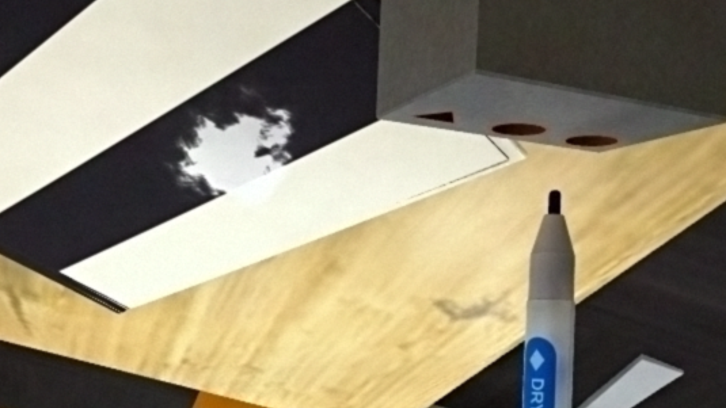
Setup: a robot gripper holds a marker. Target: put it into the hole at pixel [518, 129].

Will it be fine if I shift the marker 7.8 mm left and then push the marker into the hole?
Not yet. Tilt the marker's tail end 4.5 degrees away from the camera, pivoting on its leading end. Then make that move, and guide it straight in.
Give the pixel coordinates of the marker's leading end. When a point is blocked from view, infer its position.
[555, 190]
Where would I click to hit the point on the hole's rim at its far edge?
[519, 135]
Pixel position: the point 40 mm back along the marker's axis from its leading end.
[547, 392]
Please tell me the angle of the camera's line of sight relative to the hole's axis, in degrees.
77.9 degrees
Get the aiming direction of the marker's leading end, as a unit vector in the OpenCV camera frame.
[0.04, -1.00, 0.02]
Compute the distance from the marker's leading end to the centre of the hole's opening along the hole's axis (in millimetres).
11.7 mm
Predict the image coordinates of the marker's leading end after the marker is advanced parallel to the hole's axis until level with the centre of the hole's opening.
[558, 130]
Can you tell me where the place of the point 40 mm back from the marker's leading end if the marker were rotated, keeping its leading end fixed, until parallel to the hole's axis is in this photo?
[544, 391]
